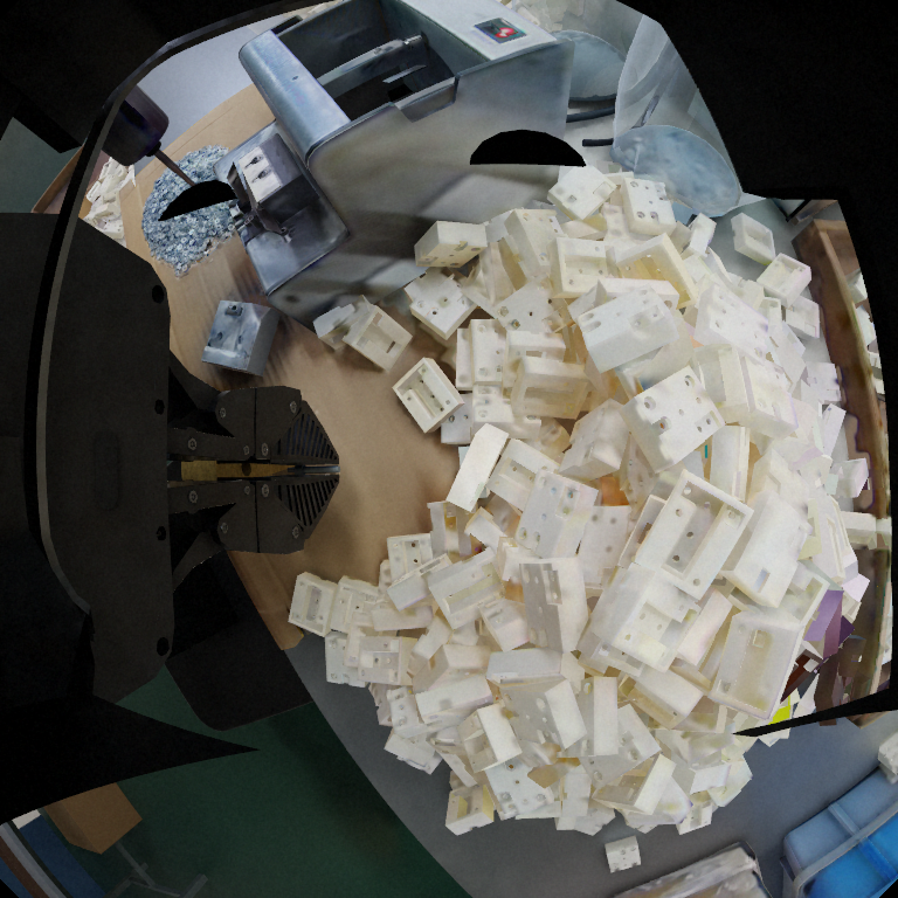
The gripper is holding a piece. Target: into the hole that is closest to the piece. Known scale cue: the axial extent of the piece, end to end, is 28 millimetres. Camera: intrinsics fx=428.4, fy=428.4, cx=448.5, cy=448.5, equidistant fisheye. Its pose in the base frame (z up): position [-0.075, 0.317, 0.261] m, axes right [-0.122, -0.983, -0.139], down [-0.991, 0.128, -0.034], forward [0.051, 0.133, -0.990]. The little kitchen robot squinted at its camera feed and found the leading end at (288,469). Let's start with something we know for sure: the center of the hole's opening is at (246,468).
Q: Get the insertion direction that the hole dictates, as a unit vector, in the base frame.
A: [0.00, 1.00, 0.00]
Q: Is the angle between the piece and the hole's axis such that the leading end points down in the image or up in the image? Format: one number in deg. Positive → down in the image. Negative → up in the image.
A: -6.2
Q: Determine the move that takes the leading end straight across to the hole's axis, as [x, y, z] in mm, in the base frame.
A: [3.8, 0.0, 1.6]
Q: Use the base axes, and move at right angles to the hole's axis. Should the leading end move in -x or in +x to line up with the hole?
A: +x
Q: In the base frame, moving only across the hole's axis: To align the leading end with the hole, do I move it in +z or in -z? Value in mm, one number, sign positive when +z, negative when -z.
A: +2
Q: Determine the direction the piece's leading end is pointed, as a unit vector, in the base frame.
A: [0.11, 0.99, 0.00]
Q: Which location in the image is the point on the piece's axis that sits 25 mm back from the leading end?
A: (333,469)
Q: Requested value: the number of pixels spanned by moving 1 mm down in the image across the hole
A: 1.9
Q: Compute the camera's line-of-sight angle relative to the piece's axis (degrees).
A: 60.9 degrees
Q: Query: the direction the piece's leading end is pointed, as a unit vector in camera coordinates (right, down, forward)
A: [-0.99, 0.02, 0.13]
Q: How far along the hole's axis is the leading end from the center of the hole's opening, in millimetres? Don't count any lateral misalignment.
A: 25 mm
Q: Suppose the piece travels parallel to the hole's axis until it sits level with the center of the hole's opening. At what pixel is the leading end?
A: (248,475)
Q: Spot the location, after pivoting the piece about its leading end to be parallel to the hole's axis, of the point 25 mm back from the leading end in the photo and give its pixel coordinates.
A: (332,464)
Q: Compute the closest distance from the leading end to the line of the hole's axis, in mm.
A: 4 mm
